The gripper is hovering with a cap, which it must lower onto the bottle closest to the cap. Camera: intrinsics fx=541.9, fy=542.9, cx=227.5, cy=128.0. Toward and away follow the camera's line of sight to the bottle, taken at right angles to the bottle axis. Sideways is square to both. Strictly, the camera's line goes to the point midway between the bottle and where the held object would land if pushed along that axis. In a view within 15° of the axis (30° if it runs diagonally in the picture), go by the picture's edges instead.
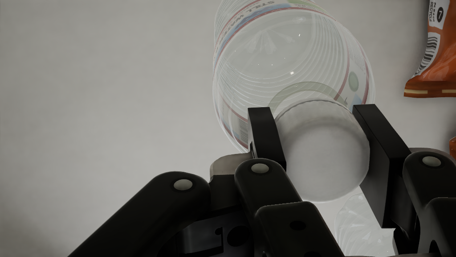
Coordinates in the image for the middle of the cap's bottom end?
[313, 140]
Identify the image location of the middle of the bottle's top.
[306, 124]
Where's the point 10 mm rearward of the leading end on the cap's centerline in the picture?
[319, 154]
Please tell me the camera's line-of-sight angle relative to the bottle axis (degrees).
23°
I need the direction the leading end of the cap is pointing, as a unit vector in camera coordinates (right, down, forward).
[-0.03, -0.38, 0.92]
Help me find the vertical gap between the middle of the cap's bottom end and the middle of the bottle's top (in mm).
18.1 mm
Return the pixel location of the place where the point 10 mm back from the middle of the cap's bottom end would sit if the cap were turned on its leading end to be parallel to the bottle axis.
[319, 154]
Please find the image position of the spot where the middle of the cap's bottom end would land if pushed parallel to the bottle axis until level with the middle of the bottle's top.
[304, 119]
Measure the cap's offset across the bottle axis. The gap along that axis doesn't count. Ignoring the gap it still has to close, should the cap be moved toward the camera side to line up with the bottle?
No
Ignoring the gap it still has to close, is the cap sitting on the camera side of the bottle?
Yes
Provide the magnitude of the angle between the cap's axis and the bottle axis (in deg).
1°
